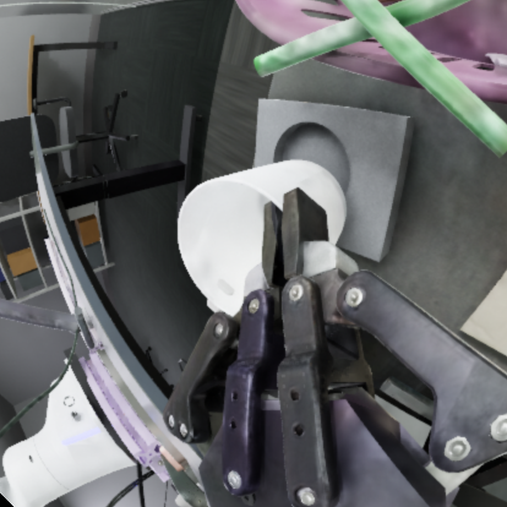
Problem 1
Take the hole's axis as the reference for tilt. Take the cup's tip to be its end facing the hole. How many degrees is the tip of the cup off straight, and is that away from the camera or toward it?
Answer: 14°, away from the camera
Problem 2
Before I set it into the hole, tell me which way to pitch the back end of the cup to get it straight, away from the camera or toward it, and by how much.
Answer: Away from the camera by 14°
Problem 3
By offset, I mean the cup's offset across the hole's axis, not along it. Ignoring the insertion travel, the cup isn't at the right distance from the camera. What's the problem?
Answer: It's too far from the camera.
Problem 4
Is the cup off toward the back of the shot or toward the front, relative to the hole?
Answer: Toward the back
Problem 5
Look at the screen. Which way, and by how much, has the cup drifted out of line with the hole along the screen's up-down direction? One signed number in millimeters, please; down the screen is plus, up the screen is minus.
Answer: +23.5 mm
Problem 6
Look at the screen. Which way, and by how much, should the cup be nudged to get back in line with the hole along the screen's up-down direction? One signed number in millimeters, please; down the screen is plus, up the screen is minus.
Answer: -23.5 mm
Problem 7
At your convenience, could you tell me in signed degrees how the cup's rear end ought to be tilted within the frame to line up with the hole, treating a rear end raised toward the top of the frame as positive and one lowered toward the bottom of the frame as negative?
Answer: +6°
